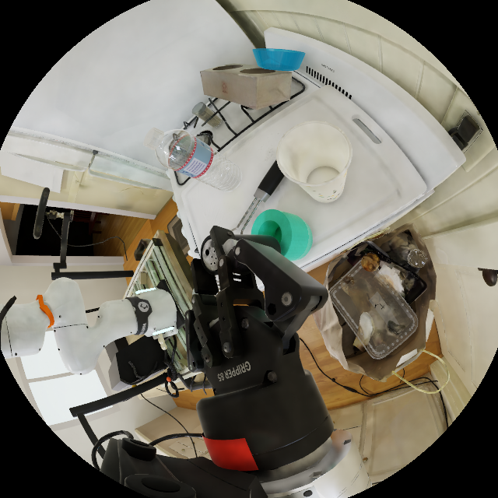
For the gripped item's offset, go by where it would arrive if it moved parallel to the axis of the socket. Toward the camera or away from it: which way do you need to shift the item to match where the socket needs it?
Away

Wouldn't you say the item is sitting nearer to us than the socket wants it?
Yes

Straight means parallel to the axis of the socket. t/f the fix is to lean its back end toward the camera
false

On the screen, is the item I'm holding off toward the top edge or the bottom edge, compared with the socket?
bottom

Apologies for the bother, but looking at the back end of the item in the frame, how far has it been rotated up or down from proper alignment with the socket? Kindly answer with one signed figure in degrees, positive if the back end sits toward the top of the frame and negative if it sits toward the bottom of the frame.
-2°

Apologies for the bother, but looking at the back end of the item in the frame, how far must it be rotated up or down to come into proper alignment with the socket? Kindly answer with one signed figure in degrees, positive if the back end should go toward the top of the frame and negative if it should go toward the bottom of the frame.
+2°

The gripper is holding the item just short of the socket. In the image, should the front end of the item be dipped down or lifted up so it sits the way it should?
down
